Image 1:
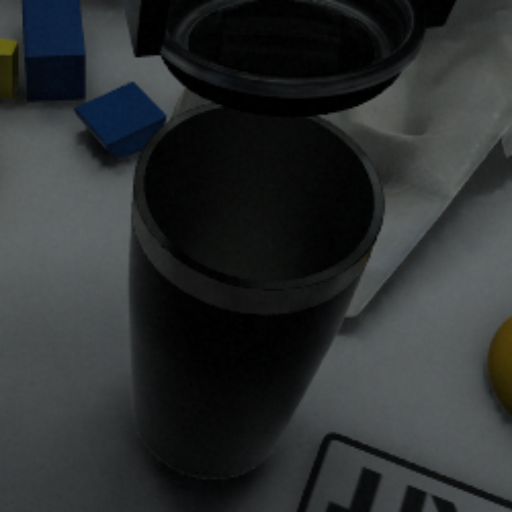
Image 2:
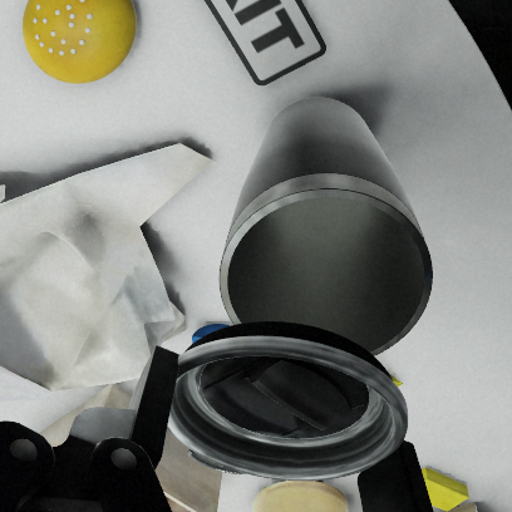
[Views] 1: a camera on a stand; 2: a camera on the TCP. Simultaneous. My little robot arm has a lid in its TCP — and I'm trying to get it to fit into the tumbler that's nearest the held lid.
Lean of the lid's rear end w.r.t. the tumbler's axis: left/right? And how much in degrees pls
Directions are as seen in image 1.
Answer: Left, 5°

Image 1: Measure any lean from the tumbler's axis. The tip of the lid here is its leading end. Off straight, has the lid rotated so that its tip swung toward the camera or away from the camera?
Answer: Toward the camera

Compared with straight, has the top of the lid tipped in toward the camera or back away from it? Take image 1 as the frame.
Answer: It has tipped 10 degrees back away from the camera.

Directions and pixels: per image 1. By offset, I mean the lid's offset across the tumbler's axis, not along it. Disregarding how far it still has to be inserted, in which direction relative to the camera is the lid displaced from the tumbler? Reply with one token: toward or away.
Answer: away
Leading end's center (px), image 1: (279, 49)
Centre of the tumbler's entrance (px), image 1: (258, 187)
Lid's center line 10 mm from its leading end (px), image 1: (283, 16)
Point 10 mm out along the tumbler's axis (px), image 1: (263, 163)
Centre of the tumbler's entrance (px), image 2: (326, 287)
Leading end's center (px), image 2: (284, 392)
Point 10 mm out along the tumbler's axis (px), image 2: (327, 305)
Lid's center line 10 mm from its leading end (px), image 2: (280, 421)
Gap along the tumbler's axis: 35.3 mm
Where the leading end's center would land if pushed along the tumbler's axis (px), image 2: (288, 318)
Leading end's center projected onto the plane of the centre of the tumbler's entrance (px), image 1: (260, 140)

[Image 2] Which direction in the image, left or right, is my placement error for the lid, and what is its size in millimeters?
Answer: Left, 12.8 mm
